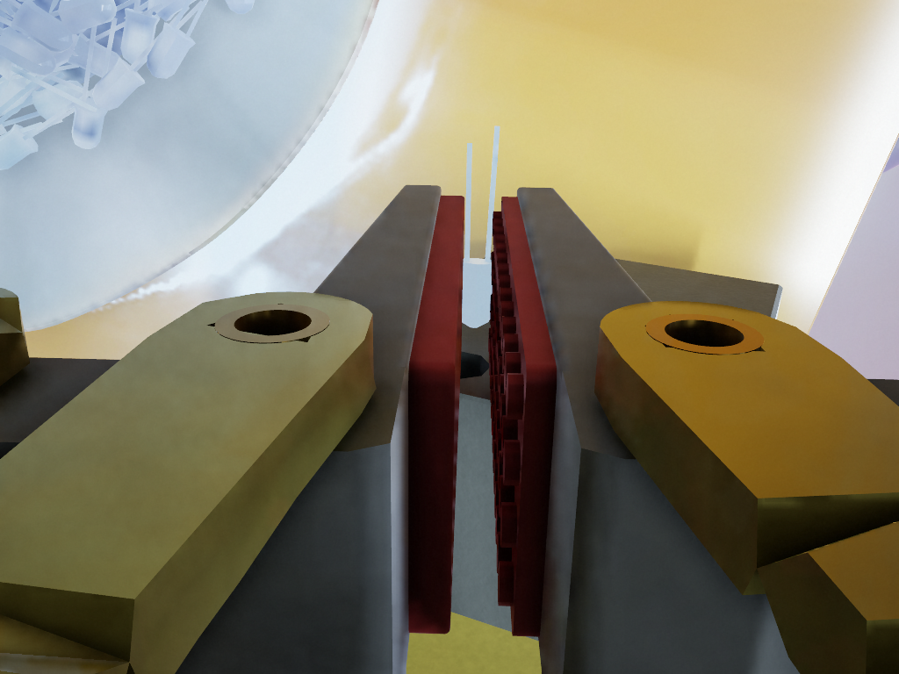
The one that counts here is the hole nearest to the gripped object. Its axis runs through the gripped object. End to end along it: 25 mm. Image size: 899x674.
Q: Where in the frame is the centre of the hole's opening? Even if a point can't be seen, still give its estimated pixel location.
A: (457, 364)
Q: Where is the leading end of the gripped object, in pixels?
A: (473, 326)
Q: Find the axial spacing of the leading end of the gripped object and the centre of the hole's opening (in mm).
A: 8.4
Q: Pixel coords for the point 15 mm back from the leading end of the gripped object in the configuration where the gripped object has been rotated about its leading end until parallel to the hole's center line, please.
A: (479, 213)
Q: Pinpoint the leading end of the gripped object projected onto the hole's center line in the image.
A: (459, 308)
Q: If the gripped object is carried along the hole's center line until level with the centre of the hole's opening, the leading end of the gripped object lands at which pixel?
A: (470, 385)
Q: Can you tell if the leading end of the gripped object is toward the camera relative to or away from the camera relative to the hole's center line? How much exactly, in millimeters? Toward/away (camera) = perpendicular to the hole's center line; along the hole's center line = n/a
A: 6.4 mm toward
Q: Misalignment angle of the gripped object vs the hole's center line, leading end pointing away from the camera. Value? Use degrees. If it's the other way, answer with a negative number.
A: -11
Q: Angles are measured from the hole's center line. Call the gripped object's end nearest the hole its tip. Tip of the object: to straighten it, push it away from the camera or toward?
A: Away
